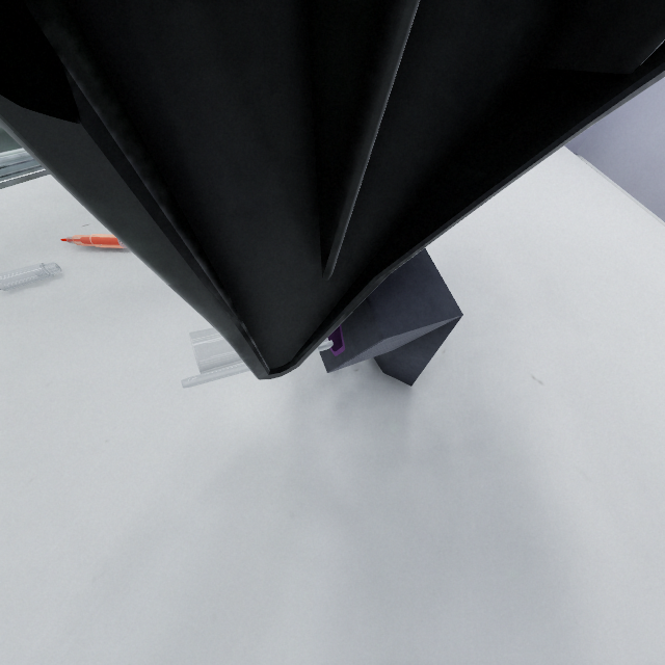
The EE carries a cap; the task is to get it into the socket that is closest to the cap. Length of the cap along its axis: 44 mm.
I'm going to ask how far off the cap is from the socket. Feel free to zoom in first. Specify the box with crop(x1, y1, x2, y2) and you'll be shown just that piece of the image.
crop(100, 220, 370, 490)
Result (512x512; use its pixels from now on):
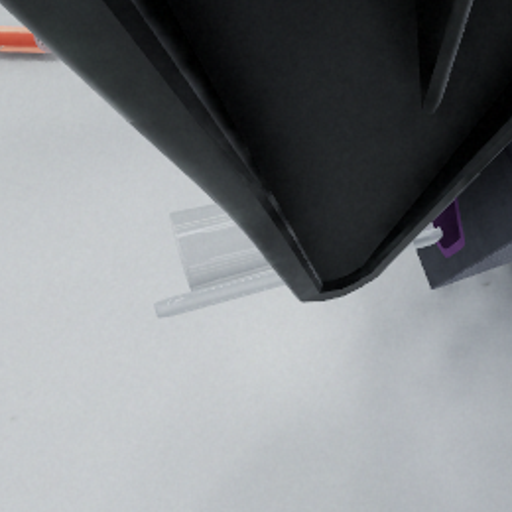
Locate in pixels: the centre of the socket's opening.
[434, 200]
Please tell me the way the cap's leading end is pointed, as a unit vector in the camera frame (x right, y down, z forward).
[0.85, -0.23, 0.48]
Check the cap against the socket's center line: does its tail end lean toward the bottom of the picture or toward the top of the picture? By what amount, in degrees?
1° down
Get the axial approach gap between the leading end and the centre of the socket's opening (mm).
2.0
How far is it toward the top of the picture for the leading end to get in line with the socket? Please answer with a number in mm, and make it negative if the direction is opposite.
0.0
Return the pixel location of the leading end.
[423, 203]
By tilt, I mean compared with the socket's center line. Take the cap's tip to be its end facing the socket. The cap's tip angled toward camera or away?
toward
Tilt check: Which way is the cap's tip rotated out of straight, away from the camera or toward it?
The tip is rotated 3° toward the camera.
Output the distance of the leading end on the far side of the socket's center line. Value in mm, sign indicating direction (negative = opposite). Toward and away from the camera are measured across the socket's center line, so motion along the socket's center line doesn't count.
0.8
